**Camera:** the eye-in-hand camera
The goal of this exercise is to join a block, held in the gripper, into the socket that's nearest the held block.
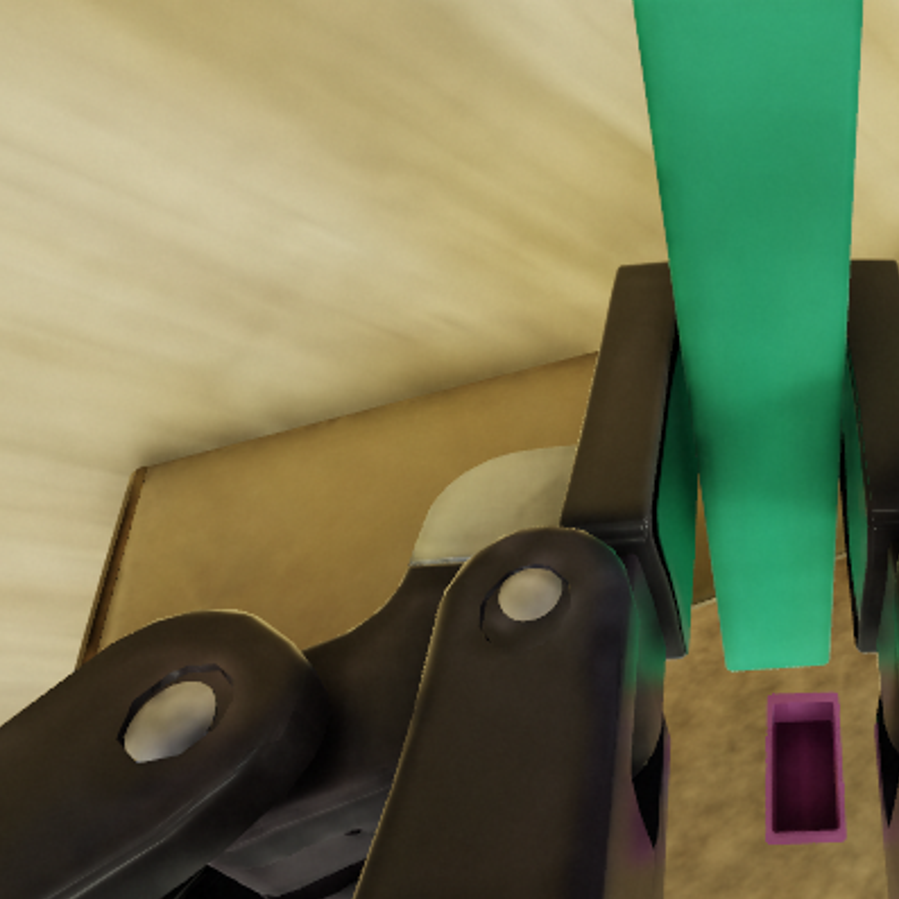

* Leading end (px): [774, 584]
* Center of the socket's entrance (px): [804, 763]
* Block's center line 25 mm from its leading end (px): [770, 480]
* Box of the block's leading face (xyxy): [725, 508, 830, 674]
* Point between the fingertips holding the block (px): [764, 328]
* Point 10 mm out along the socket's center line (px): [804, 749]
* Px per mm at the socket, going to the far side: 4.4
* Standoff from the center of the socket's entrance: 91 mm
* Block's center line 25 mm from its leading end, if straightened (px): [770, 488]
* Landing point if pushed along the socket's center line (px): [783, 774]
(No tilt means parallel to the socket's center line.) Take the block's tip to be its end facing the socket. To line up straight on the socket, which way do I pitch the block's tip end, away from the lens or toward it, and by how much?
Away from the lens, 3°
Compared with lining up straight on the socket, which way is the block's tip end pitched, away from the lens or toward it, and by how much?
Toward the lens, 3°
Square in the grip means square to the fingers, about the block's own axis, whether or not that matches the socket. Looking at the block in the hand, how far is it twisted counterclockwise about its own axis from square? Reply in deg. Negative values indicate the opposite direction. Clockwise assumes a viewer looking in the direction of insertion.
1
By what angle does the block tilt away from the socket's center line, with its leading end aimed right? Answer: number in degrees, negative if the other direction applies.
0
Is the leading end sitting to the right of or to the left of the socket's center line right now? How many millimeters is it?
5 mm left
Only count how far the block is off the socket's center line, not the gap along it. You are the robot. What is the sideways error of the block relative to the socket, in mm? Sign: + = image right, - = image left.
-5 mm
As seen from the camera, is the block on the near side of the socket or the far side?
near
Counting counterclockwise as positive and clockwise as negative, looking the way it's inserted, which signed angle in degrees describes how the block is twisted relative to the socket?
2°
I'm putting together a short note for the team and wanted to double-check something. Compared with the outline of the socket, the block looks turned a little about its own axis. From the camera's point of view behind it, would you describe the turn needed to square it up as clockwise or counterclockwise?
Clockwise
